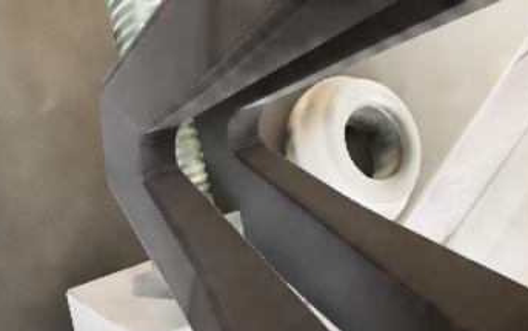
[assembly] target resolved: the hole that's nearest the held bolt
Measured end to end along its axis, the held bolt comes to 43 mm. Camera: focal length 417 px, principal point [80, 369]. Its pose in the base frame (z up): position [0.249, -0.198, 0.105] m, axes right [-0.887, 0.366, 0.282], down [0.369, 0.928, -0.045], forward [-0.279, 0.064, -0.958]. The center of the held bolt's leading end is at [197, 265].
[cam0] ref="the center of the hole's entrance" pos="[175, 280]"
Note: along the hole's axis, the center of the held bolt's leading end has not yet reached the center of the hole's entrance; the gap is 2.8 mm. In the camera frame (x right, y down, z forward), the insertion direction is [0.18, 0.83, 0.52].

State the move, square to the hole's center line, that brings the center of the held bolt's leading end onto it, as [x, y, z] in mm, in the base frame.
[2.0, -1.8, -3.2]
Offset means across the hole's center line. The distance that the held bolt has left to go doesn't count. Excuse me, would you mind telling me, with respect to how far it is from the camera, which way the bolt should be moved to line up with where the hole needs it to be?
Farther from the camera
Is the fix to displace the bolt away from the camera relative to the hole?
Yes
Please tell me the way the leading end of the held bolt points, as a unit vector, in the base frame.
[-0.01, 0.98, -0.22]
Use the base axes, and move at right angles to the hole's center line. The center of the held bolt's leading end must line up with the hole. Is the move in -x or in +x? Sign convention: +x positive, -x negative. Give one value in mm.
2
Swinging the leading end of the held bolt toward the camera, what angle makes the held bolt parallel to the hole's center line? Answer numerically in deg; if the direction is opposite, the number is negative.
-13
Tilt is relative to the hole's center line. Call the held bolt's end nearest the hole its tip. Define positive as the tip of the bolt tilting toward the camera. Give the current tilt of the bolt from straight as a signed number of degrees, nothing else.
13
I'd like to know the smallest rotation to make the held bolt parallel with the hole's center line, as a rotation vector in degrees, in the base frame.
[-17, 0, 0]
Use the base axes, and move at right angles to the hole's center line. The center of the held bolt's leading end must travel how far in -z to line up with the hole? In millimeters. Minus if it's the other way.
3
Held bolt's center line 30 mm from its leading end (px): [150, 58]
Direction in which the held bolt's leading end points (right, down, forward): [0.30, 0.91, 0.27]
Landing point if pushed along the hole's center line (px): [198, 281]
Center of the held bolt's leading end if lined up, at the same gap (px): [174, 264]
